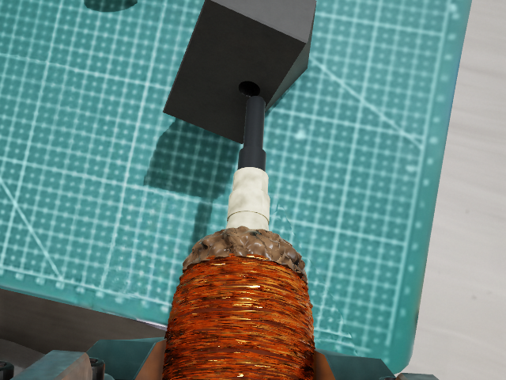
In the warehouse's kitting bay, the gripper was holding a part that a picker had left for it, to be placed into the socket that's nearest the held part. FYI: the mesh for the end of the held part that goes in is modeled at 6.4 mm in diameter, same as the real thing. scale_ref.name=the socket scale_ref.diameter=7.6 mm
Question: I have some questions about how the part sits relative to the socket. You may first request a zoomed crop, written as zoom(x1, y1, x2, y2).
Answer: zoom(200, 40, 320, 160)
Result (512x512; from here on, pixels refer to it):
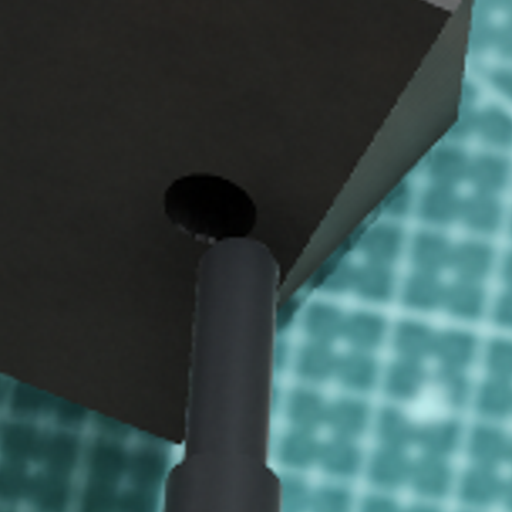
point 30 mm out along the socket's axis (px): (126, 504)
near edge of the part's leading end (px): (246, 232)

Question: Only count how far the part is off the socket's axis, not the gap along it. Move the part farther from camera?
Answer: No

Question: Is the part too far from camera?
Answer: Yes
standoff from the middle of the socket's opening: 2.4 mm

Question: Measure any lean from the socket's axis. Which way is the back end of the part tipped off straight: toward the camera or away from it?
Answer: The back end is tipped toward the camera.

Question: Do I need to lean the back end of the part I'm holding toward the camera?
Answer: No.
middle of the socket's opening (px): (210, 209)
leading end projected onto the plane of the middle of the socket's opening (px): (244, 237)
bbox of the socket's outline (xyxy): [163, 174, 256, 243]
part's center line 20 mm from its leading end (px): (225, 456)
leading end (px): (239, 259)
